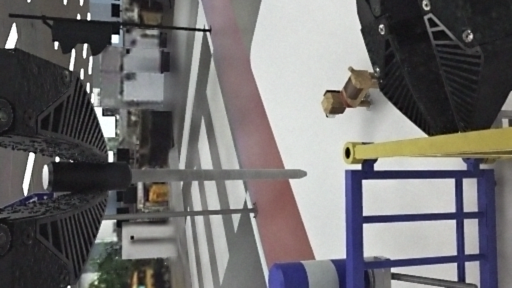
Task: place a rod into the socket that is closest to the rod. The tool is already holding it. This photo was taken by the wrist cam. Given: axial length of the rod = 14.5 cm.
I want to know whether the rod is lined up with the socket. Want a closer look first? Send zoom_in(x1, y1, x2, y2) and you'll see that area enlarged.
zoom_in(230, 90, 370, 230)
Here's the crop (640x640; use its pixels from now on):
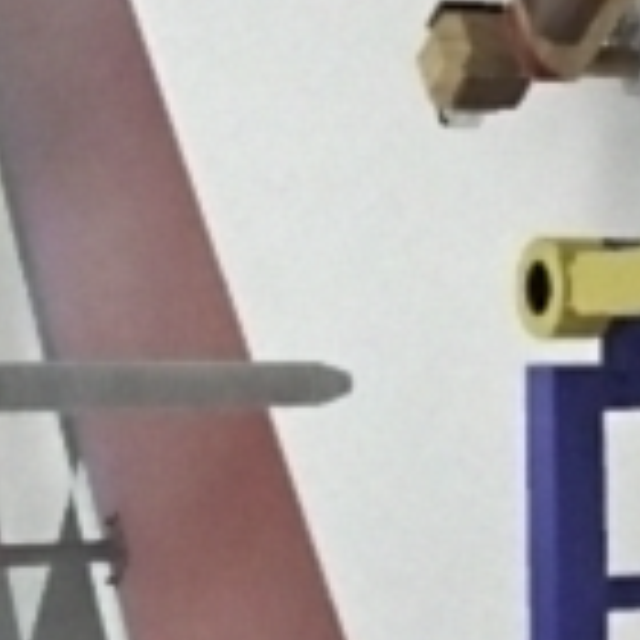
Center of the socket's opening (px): (538, 288)
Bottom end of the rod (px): (344, 383)
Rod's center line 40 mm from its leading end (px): (99, 386)
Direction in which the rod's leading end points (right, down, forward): [0.80, 0.03, 0.60]
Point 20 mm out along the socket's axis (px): (401, 287)
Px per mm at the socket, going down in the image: 7.4
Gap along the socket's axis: 27.2 mm
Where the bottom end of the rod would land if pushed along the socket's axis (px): (530, 381)

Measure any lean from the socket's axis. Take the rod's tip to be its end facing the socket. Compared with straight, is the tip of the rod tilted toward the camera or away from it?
The tip is tilted 20° away from the camera.

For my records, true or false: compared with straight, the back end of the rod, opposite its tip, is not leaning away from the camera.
True

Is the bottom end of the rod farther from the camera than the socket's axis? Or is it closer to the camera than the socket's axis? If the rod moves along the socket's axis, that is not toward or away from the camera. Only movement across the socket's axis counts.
Farther

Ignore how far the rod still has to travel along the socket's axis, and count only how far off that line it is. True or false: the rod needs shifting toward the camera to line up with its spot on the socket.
True
